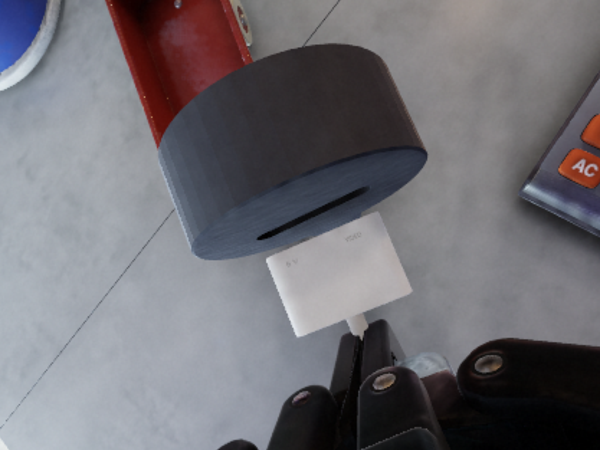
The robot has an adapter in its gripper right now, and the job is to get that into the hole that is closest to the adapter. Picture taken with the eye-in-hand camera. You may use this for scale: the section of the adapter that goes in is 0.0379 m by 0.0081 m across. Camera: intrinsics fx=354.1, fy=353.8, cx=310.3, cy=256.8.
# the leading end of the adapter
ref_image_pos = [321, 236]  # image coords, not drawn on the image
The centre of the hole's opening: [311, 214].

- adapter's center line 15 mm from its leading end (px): [339, 281]
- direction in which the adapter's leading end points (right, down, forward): [-0.38, -0.92, 0.08]
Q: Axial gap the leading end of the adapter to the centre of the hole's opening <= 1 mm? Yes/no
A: no
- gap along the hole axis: 7 mm
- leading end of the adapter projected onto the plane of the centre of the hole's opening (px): [312, 216]
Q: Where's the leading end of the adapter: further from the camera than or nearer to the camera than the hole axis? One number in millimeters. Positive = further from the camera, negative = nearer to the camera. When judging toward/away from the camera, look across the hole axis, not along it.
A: 2
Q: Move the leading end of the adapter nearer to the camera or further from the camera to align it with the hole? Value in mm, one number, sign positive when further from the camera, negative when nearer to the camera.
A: -2
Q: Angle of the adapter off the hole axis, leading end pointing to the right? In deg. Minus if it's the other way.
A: 0
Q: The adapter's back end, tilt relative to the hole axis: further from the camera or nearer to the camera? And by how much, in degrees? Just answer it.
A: further, 2 degrees
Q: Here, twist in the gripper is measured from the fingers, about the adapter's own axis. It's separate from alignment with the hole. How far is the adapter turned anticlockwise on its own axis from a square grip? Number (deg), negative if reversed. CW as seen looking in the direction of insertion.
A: -8
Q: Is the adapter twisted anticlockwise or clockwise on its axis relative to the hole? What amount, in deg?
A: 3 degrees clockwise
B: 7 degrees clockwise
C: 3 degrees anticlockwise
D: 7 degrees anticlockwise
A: B
